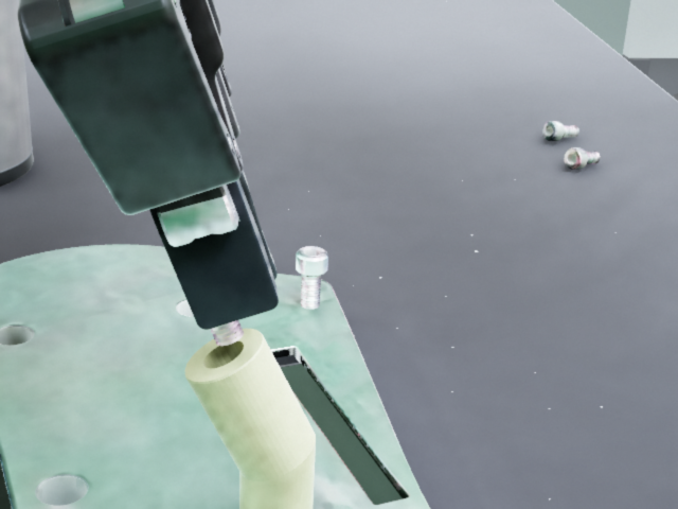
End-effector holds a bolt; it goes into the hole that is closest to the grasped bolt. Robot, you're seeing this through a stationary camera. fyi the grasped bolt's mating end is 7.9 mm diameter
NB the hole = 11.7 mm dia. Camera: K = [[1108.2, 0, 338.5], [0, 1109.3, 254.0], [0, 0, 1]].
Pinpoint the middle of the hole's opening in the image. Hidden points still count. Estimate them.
[223, 354]
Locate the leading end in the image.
[229, 337]
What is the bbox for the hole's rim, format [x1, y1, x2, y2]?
[203, 340, 243, 368]
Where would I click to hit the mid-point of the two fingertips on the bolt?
[240, 299]
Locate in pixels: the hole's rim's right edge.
[243, 343]
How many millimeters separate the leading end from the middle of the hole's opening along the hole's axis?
3.3 mm
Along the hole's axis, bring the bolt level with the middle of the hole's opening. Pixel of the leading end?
[235, 347]
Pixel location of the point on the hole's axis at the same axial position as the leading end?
[218, 344]
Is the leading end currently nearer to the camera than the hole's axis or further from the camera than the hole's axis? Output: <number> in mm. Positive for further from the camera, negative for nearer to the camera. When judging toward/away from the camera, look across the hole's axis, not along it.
0.4
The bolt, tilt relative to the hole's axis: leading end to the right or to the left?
left
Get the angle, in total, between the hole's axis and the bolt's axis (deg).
5.2°
